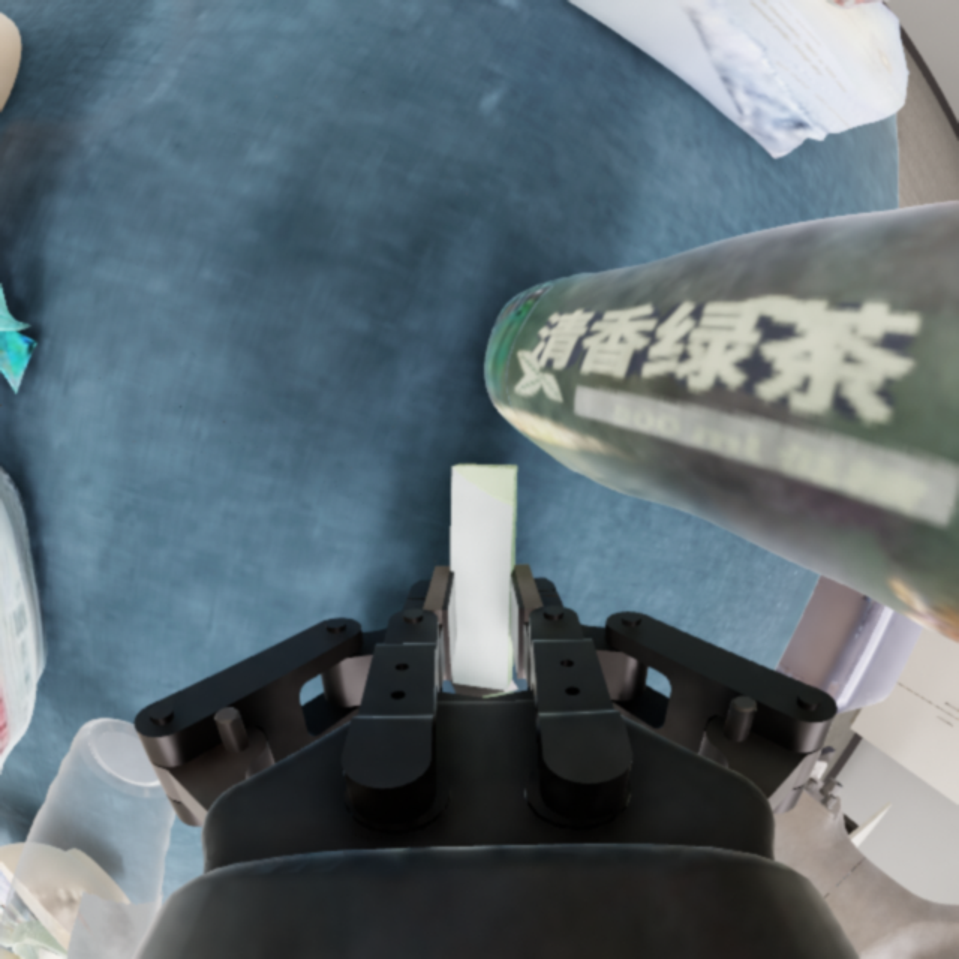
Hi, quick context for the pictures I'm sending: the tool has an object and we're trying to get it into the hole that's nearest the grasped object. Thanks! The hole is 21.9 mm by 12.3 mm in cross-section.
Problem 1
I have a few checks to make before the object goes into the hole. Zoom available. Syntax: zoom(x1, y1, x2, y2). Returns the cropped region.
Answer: zoom(390, 490, 700, 800)
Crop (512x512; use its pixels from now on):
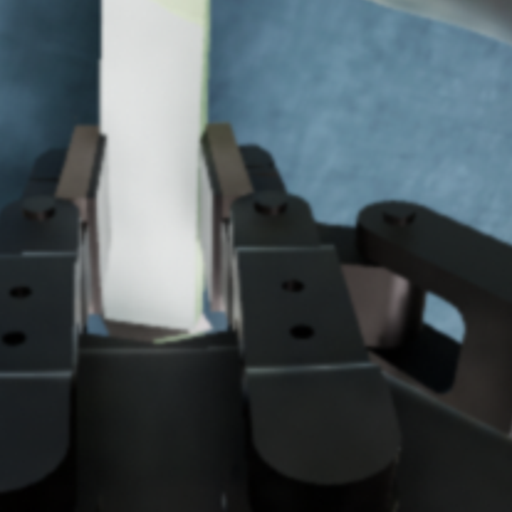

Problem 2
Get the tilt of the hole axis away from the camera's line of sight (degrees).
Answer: 51.4°

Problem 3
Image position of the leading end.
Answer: [154, 315]

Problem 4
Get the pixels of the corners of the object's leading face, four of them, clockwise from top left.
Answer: [117, 298], [203, 310], [194, 333], [103, 319]

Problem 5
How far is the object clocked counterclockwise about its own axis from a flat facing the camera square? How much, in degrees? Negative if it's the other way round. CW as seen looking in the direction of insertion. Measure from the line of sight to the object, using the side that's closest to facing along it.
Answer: -14.3

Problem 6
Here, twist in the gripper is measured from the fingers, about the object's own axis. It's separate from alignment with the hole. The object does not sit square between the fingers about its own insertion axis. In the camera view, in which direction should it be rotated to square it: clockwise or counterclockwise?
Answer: Counterclockwise

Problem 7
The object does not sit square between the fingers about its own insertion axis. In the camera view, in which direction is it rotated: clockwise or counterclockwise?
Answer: Clockwise

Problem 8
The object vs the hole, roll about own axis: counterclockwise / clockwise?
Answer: Clockwise

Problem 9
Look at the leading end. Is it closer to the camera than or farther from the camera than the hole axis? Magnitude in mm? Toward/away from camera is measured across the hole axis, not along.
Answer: Closer, 2.3 mm

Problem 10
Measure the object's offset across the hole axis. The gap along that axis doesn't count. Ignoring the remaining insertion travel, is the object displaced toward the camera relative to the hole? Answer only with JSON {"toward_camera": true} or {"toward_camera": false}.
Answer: {"toward_camera": true}

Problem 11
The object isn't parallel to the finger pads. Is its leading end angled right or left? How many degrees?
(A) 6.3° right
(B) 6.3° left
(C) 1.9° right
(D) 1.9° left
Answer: D

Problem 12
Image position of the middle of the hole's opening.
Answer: [155, 321]

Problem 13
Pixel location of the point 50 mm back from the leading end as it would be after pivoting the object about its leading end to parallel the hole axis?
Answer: [159, 99]

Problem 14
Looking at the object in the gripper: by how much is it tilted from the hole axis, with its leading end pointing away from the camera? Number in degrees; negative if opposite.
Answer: -7.1

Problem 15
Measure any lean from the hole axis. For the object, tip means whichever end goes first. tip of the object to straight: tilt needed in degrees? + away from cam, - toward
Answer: +7.1°

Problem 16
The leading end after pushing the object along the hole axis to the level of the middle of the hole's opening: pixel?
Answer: [153, 327]

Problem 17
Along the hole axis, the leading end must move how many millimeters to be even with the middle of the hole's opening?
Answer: 3.5 mm
